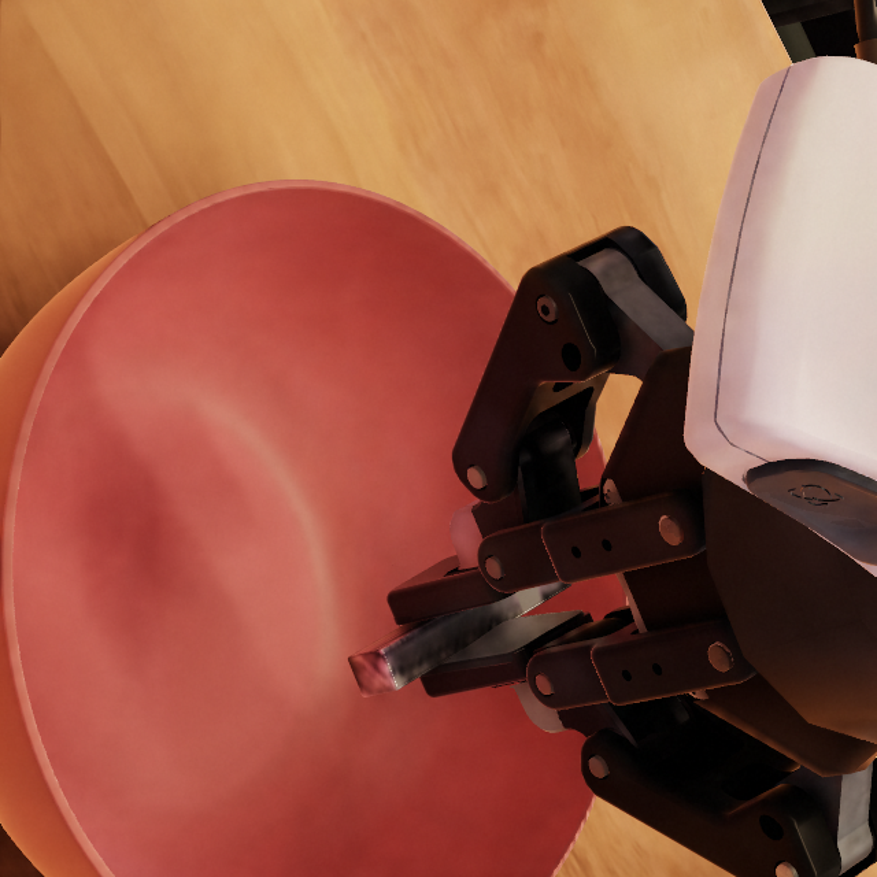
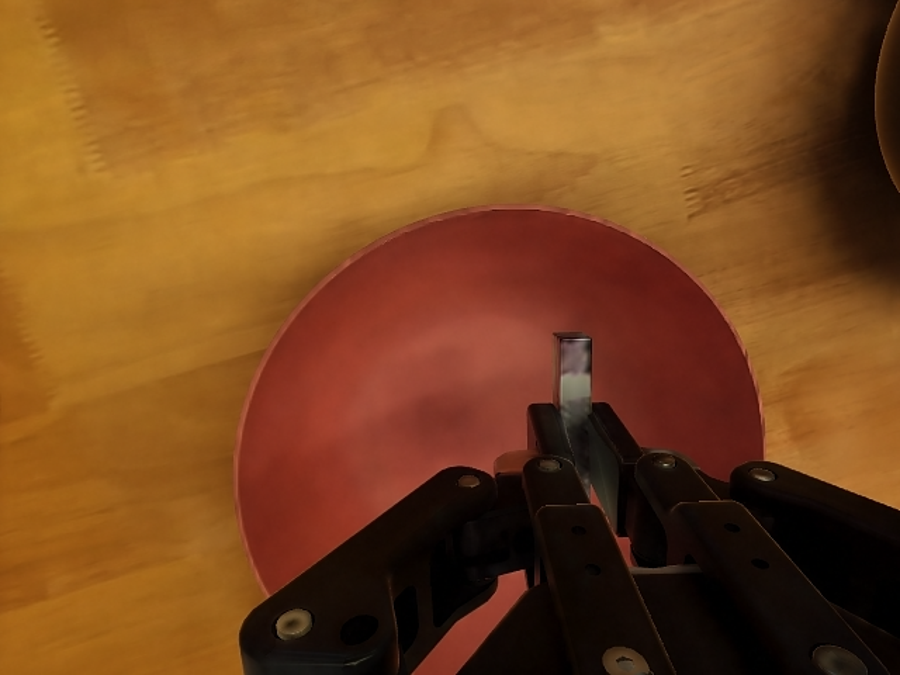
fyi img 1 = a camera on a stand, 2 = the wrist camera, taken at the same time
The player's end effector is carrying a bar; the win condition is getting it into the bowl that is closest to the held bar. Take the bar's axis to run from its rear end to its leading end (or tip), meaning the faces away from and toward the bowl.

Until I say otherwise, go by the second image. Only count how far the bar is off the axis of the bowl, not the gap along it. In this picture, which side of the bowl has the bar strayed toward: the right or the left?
It has strayed toward the right.

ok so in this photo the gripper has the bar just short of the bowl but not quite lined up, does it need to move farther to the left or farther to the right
farther to the left

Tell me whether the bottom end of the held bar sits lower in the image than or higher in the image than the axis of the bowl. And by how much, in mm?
higher, 20 mm
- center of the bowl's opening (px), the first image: (346, 586)
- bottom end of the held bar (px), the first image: (443, 625)
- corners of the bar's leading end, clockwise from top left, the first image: (345, 657), (520, 555), (536, 594), (362, 698)
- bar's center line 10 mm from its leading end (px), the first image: (475, 618)
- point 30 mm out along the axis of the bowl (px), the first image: (446, 575)
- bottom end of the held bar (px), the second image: (567, 423)
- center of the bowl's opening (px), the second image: (512, 481)
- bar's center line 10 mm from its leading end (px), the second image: (575, 434)
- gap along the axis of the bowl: 3 mm
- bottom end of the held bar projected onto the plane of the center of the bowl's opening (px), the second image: (564, 420)
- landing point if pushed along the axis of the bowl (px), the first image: (433, 626)
